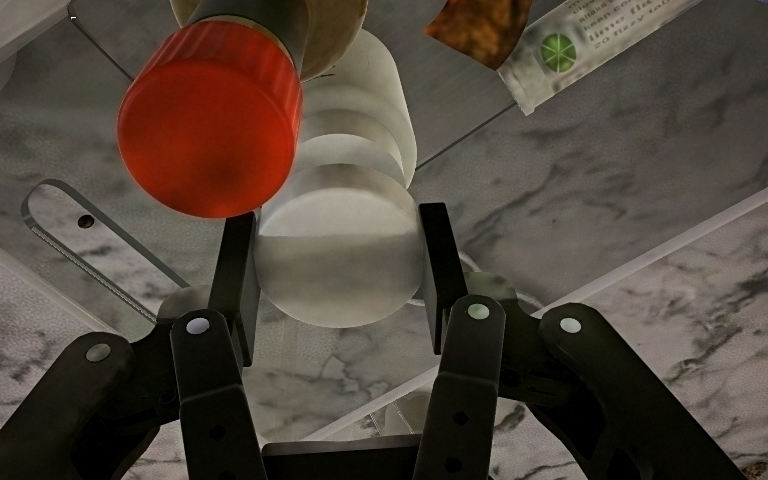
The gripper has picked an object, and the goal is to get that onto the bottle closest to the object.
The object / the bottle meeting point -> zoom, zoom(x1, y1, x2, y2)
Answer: zoom(210, 110, 460, 360)
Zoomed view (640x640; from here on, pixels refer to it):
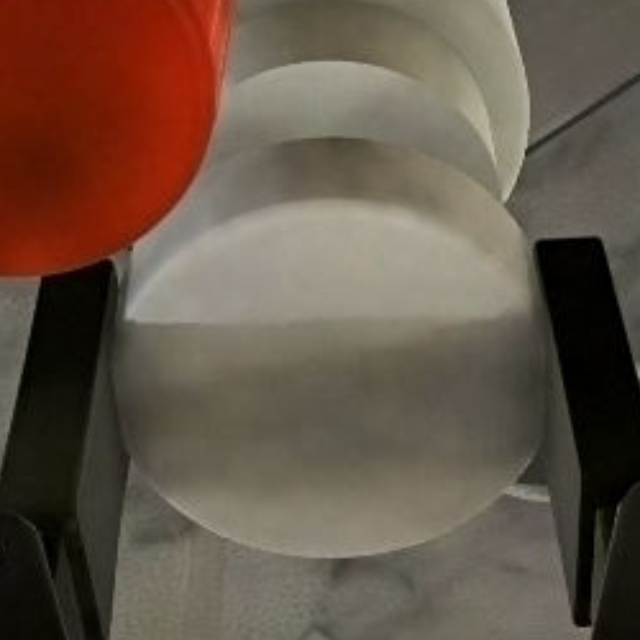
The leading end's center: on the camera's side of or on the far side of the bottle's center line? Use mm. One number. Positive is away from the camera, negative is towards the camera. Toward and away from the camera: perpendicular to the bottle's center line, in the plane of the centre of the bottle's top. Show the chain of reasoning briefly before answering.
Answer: Leading end at (333, 322), bottle at (332, 218)
Gap along the axis ≈ 17.0 mm
Pushed straight on, it lands at (332, 241)
Its miss has a component of 23.5 px away from the camera
Scale that way ≈ 7.22 px/mm
Offset = 23.5 / 7.22 = 3.3 mm
Answer: 3.3
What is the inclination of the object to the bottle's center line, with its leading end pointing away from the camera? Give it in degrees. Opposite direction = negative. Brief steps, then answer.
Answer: If it were straight, the object would be seen about 34° from end-on
It's seen about 34° from end-on
Its tail end leans 34 - 34 = 0°
Answer: 0
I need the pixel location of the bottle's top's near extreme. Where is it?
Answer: (330, 59)
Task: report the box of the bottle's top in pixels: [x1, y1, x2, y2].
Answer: [157, 61, 503, 358]
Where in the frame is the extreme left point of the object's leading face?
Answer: (118, 325)
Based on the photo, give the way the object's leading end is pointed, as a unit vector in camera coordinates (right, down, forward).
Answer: [-0.07, -0.57, 0.82]
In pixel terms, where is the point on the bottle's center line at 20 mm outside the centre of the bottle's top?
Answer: (333, 312)
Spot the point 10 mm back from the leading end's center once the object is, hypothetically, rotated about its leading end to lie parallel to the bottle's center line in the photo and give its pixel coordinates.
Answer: (334, 375)
